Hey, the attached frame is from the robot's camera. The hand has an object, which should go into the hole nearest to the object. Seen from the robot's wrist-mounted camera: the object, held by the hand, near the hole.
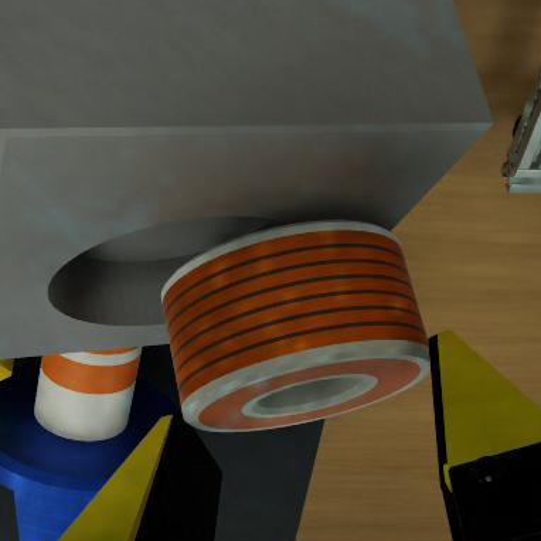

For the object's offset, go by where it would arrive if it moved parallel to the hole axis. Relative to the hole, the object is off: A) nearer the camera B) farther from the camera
B
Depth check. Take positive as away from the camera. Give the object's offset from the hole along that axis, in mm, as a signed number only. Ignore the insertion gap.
+3.3
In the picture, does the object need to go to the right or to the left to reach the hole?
It needs to go to the left.
